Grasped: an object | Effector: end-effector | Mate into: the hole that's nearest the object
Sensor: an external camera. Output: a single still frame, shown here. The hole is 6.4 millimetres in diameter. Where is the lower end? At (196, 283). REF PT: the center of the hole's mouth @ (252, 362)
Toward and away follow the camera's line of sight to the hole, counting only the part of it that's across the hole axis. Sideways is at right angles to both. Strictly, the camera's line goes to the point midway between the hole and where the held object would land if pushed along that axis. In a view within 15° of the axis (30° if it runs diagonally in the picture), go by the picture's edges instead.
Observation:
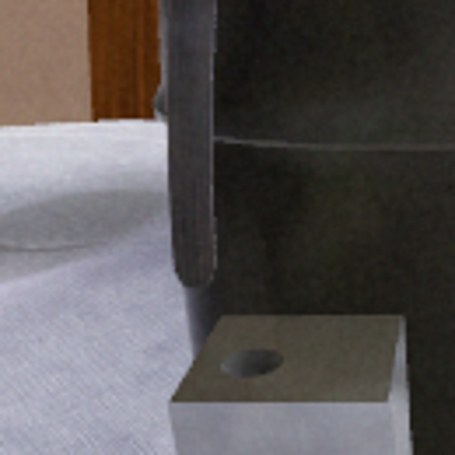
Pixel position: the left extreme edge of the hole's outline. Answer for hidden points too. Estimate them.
(221, 366)
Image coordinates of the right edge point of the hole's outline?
(283, 358)
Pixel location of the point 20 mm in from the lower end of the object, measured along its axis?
(189, 77)
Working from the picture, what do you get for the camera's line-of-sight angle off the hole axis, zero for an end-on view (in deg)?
66 degrees
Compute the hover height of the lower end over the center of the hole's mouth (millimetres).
7.3 mm
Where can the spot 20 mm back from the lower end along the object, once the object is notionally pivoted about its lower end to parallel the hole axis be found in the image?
(184, 78)
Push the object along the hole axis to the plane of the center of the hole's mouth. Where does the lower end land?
(204, 351)
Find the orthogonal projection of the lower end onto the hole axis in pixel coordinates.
(245, 292)
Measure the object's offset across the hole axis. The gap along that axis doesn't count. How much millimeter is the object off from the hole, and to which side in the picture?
4.9 mm to the left
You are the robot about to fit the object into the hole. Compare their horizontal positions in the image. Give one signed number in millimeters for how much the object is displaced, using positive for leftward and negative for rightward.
+4.9 mm
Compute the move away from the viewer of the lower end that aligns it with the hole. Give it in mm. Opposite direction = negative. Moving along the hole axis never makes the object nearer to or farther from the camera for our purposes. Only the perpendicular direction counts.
-4.4
